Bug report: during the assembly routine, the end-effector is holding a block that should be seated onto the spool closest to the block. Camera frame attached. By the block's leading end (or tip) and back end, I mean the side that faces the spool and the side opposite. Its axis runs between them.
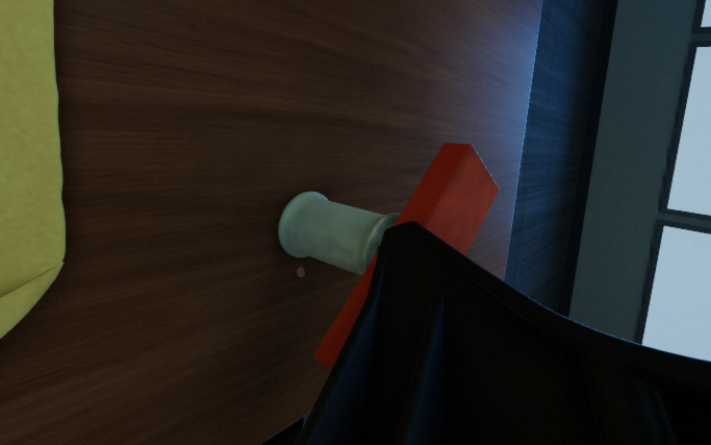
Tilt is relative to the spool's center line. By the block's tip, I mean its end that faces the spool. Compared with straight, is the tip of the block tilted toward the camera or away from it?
The tip is tilted 9° away from the camera.
